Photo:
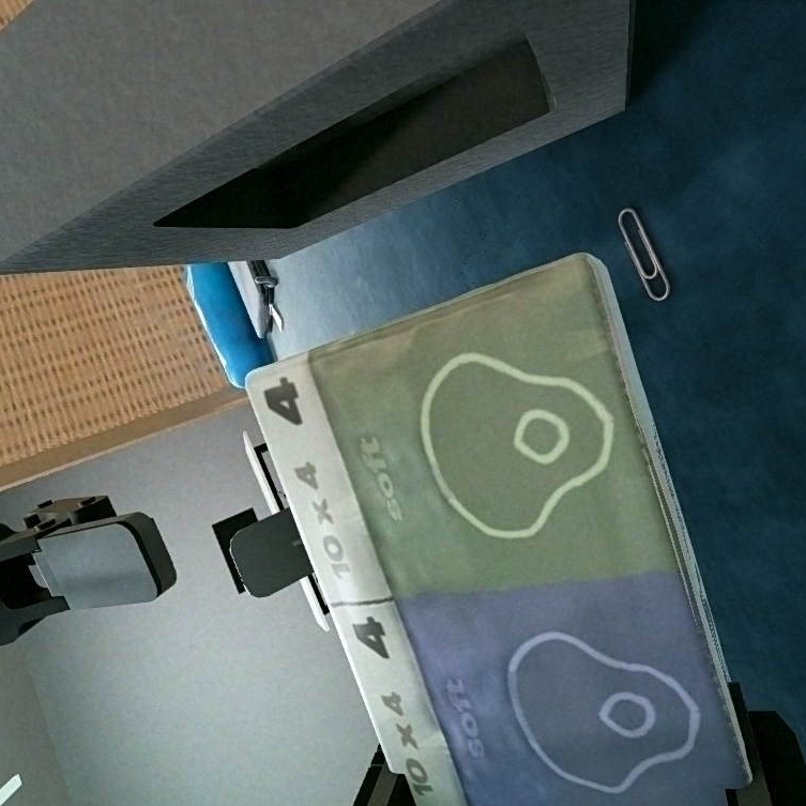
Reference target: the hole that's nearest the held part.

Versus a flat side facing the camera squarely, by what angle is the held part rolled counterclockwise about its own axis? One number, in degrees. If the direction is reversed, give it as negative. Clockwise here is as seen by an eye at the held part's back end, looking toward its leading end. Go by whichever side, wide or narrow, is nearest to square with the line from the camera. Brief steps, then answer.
Across its leading end, its midline runs from (300, 357) to (593, 249)
Square to the camera, that would run from (278, 362) to (586, 255)
So it's rolled about 20° counterclockwise
So: 20

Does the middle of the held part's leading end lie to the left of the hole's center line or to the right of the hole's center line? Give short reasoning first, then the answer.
Leading end at (428, 310), hole at (365, 163)
Gap along the axis ≈ 33.6 mm
Pushed straight in, it lands at (379, 157)
Its miss has a component of 15.6 px right
Scale that way ≈ 4.71 px/mm
Offset = 15.6 / 4.71 = 3.3 mm
So: Right

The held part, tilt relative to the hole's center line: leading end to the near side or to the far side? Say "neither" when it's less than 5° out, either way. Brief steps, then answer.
Leading end at (428, 310)
50 mm back along its center line: (495, 515)
If it were straight, that would be at (491, 511)
The difference has a component of 5.1 px to the near side
At about 1.7 px/mm, that's 5.1 / 1.7 = 3.0 mm
Its back end leans asin(3.0 / 50) = 3° that way, so its leading end points to the far side
So: neither

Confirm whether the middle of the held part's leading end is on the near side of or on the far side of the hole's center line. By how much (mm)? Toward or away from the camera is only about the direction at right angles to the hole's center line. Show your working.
Leading end at (428, 310), hole at (365, 163)
Gap along the axis ≈ 33.6 mm
Pushed straight in, it lands at (379, 157)
Its miss has a component of 0.2 px to the near side
Scale that way ≈ 1.33 px/mm
Offset = 0.2 / 1.33 = 0.2 mm
So: Near side, 0.2 mm

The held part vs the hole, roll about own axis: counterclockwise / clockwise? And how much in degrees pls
0°

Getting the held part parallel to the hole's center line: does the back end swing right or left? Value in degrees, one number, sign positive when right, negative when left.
-1

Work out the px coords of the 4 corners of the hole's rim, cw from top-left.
(143, 226), (520, 23), (559, 108), (290, 230)

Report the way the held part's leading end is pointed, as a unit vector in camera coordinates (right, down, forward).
[-0.32, -0.94, -0.12]

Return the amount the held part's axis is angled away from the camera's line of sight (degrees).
87°

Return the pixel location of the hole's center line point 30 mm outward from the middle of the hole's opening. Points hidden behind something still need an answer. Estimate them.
(409, 299)
